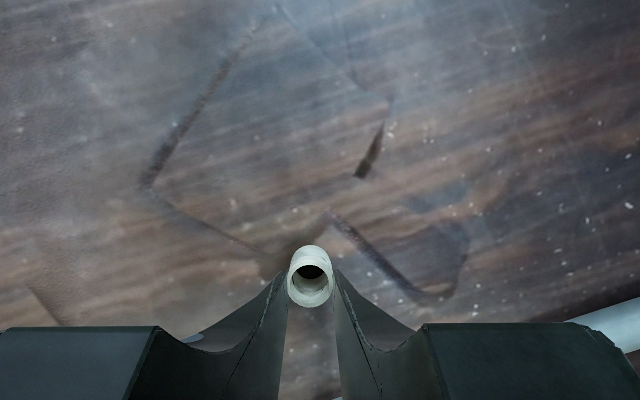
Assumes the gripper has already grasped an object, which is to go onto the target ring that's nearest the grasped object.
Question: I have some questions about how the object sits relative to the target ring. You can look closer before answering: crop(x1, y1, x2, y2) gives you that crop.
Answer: crop(270, 210, 370, 310)
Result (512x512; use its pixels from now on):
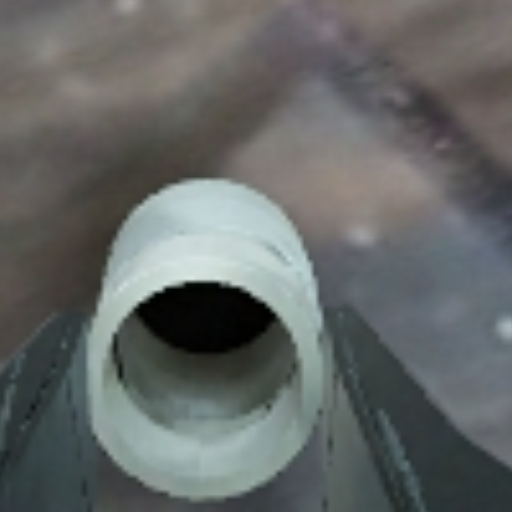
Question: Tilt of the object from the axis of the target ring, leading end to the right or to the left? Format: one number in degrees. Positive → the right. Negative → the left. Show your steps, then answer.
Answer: Leading end at (205, 345)
10 mm back along its center line: (202, 378)
If it were straight, that would be at (204, 387)
The difference has a component of 2.1 px to the left
At about 11.62 px/mm, that's 2.1 / 11.62 = 0.2 mm
Its rear end leans asin(0.2 / 10) = 1° that way, so its leading end points to the right
Answer: +1
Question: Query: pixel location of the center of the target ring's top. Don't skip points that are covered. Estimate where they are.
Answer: (208, 334)
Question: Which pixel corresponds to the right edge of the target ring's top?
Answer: (322, 338)
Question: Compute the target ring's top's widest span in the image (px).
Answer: 227 px
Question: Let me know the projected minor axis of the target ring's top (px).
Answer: 216 px
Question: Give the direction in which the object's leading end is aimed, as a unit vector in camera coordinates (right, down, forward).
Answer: [0.00, -0.04, 1.00]
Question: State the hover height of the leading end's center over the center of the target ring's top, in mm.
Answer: 2.0 mm
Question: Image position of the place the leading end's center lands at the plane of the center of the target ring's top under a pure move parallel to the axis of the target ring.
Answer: (206, 337)
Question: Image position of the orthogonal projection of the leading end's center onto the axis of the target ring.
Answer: (208, 342)
